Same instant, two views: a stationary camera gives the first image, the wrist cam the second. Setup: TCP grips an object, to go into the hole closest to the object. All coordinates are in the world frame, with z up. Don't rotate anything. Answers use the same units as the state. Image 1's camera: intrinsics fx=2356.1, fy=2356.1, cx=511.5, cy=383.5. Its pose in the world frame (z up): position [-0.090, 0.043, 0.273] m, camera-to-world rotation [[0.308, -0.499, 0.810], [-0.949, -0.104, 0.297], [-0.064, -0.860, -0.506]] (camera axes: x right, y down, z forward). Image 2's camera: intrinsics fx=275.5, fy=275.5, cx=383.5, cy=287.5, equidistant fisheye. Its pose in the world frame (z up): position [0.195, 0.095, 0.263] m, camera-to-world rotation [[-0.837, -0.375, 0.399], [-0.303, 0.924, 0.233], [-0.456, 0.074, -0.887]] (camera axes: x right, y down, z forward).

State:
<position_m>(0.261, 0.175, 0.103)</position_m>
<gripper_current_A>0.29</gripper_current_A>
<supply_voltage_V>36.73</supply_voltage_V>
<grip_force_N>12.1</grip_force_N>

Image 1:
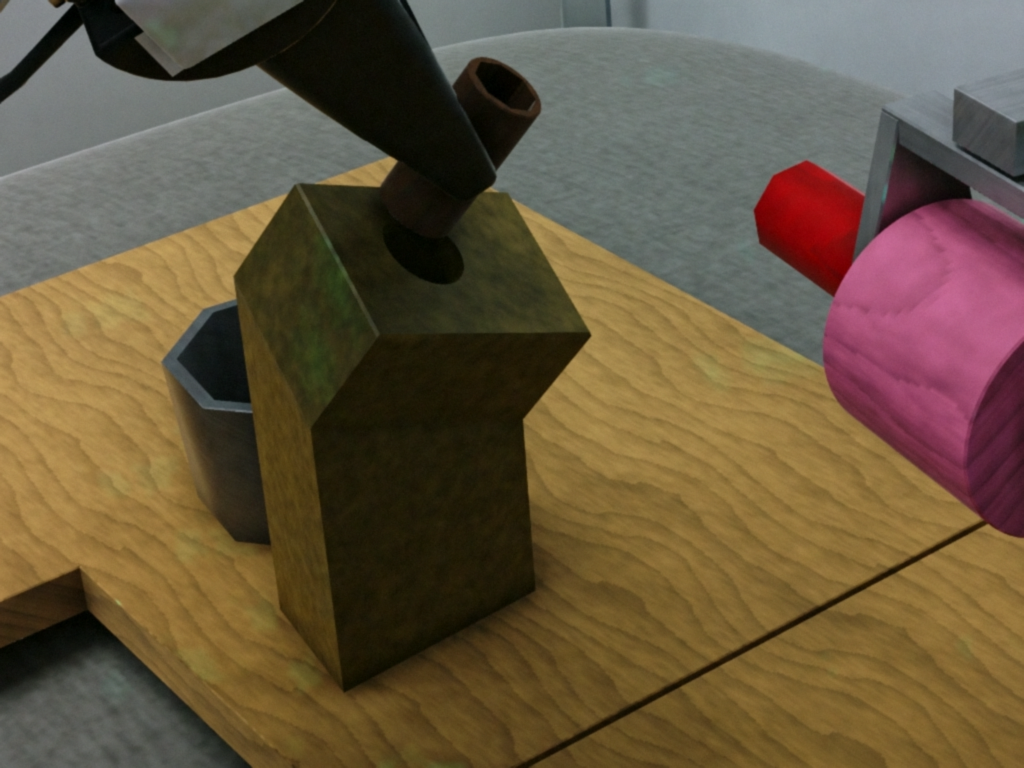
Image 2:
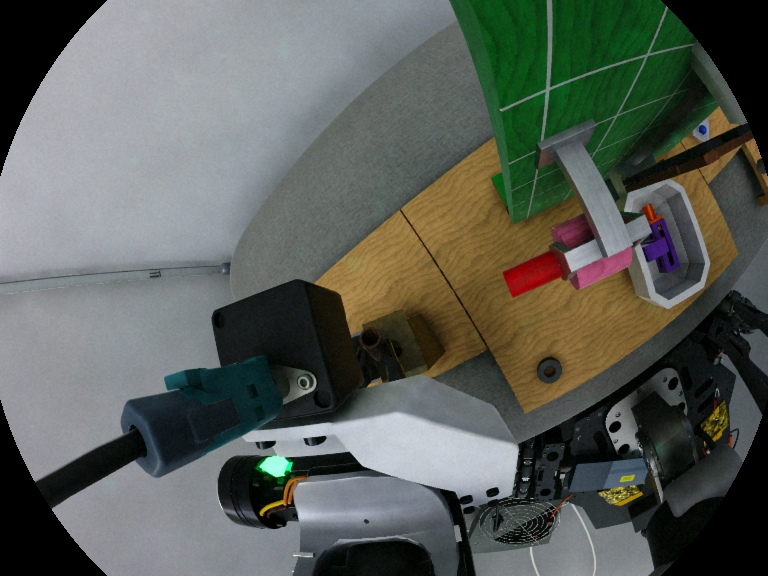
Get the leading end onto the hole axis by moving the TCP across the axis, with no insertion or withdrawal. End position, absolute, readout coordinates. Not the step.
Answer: (0.256, 0.171, 0.100)

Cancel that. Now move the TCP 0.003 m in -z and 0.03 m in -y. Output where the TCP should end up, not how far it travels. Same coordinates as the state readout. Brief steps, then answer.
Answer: Now at (0.261, 0.175, 0.103)
Move by (0.000, -0.030, -0.003)
x: 0.261 + 0.000 = 0.261
y: 0.175 - 0.030 = 0.145
z: 0.103 - 0.003 = 0.100
Final answer: (0.261, 0.145, 0.100)
